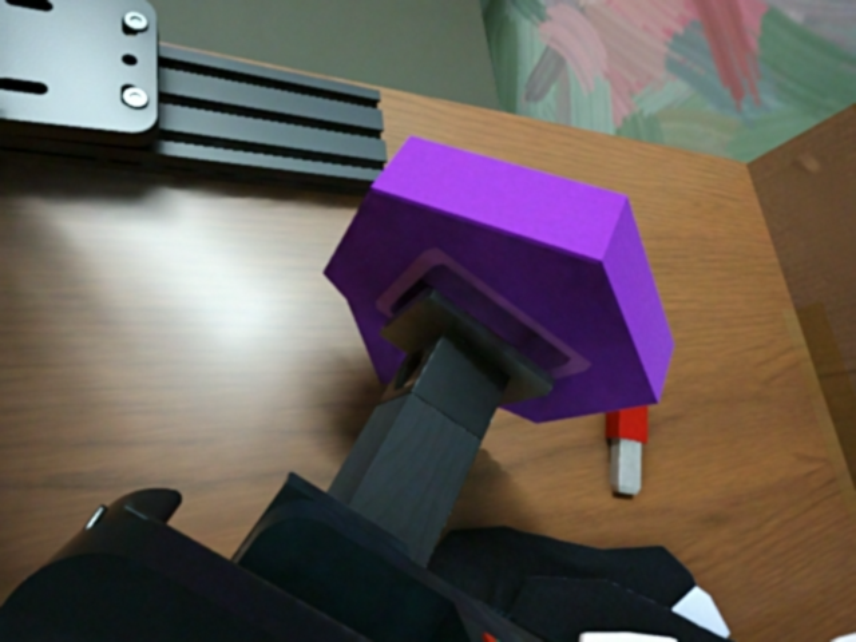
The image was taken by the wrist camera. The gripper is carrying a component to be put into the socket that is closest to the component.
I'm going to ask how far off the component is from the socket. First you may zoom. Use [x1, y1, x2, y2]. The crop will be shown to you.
[290, 120, 720, 550]
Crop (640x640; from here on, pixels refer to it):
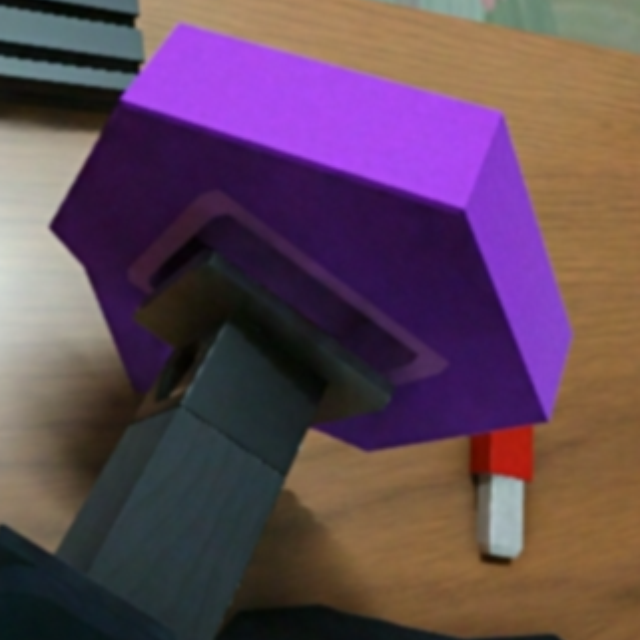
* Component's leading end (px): (259, 339)
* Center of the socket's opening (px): (270, 316)
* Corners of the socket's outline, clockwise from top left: (143, 281), (221, 208), (424, 359), (307, 396)
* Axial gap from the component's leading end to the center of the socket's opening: 4 mm
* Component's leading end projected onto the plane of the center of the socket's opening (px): (266, 326)
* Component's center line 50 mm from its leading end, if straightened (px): (154, 543)

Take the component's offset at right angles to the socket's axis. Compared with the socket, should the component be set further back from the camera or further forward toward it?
Further forward

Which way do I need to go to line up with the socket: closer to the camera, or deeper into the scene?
Closer to the camera.

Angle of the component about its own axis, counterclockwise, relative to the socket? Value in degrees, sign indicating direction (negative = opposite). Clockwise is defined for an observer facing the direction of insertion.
-1
